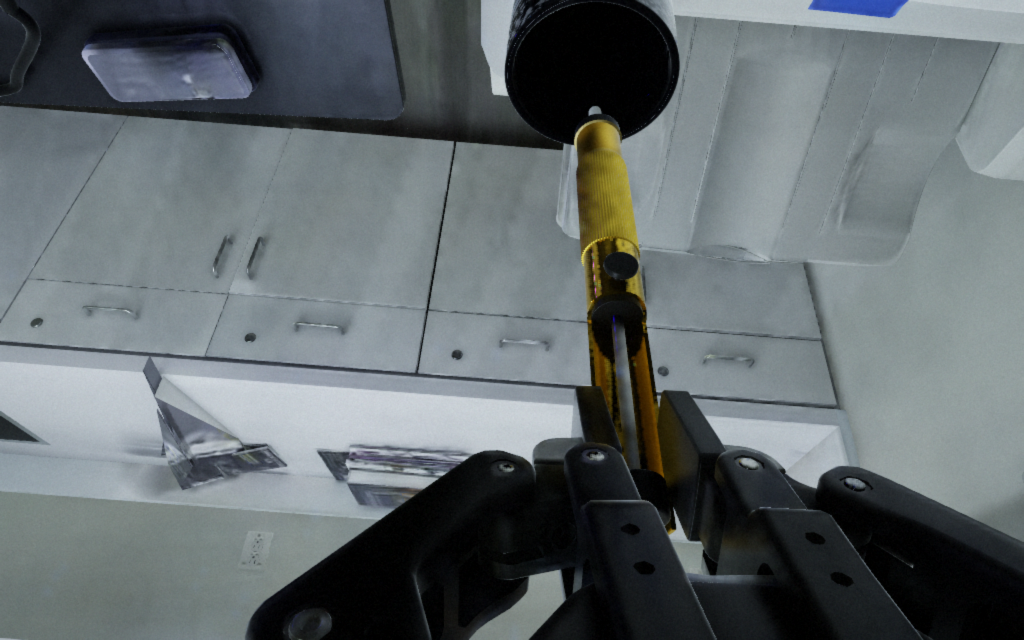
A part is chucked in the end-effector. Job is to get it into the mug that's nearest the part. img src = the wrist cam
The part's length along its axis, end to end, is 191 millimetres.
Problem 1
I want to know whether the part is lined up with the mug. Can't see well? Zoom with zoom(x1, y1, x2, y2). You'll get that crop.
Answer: zoom(400, 0, 690, 290)
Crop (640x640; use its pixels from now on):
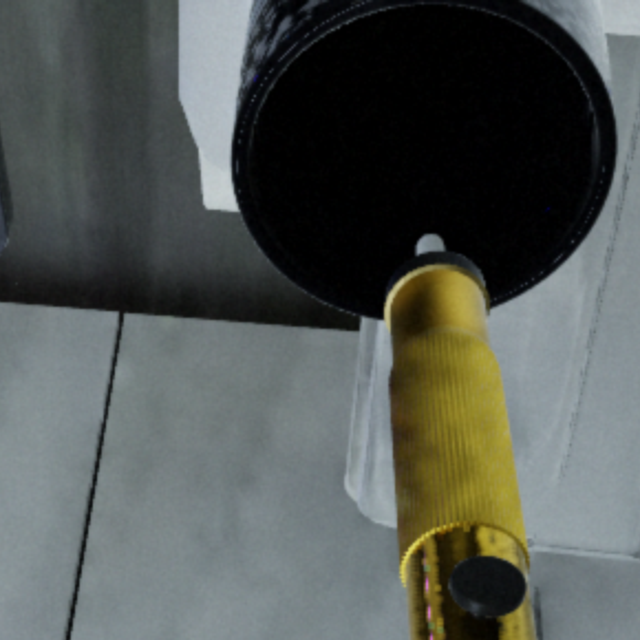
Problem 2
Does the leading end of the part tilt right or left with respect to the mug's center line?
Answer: Left
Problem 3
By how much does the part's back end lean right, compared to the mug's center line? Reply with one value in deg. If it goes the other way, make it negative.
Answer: 3
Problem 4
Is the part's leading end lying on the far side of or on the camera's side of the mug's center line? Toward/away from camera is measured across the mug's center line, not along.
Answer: Camera's side
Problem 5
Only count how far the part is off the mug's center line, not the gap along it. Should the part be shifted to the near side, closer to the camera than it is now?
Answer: No
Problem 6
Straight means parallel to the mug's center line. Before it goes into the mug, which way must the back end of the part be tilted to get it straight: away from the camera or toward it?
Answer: The back end must be tilted 8° away from the camera.
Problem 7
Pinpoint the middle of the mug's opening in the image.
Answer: [420, 176]
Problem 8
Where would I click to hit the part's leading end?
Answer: [430, 245]
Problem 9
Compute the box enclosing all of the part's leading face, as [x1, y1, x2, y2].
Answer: [416, 232, 443, 257]
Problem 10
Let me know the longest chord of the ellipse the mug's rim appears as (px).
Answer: 358 px
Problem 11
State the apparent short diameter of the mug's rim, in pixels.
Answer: 305 px
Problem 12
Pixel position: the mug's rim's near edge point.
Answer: [420, 4]
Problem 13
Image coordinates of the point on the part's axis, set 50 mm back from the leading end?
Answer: [445, 394]
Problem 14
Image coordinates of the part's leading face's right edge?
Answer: [443, 244]
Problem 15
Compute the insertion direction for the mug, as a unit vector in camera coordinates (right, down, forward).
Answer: [0.08, -0.83, 0.55]
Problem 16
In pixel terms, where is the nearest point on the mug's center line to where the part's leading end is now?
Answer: [418, 306]
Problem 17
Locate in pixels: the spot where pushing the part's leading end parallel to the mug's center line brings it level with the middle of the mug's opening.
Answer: [430, 114]
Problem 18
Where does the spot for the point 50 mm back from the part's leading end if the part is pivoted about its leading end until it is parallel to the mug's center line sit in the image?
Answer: [429, 423]
